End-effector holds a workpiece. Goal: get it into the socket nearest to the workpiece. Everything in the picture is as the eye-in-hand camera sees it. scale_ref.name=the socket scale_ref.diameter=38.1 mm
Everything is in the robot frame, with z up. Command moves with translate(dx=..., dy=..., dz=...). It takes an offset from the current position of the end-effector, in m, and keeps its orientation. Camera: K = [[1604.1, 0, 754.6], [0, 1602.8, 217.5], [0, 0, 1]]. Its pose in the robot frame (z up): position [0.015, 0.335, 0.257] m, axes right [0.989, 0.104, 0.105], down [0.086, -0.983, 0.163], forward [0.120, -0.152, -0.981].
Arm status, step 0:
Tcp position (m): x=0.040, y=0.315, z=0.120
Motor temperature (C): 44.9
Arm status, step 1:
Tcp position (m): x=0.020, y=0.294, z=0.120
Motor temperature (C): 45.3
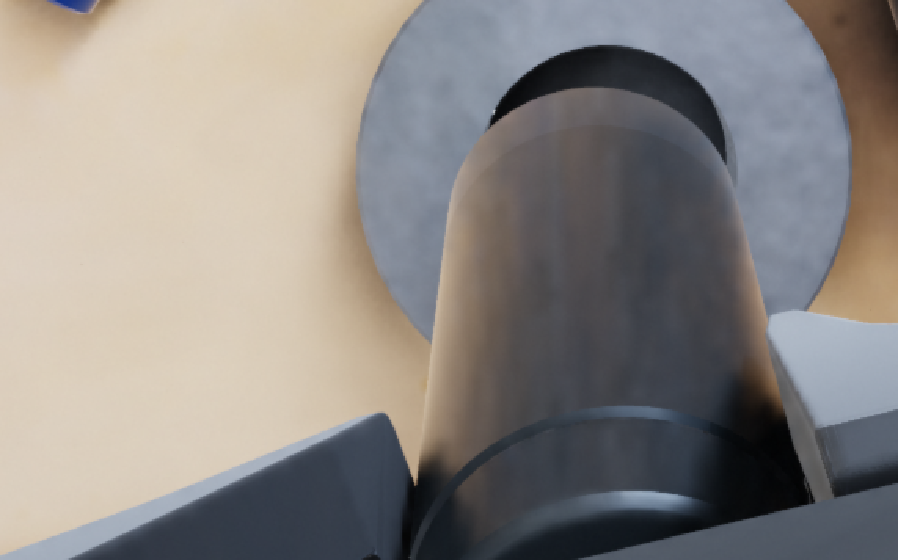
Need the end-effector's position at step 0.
x=0.040, y=0.315, z=0.120
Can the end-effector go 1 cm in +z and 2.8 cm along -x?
translate(dx=-0.028, dy=0.000, dz=0.010)
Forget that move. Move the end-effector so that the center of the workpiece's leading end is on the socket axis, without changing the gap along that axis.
translate(dx=0.002, dy=0.001, dz=0.000)
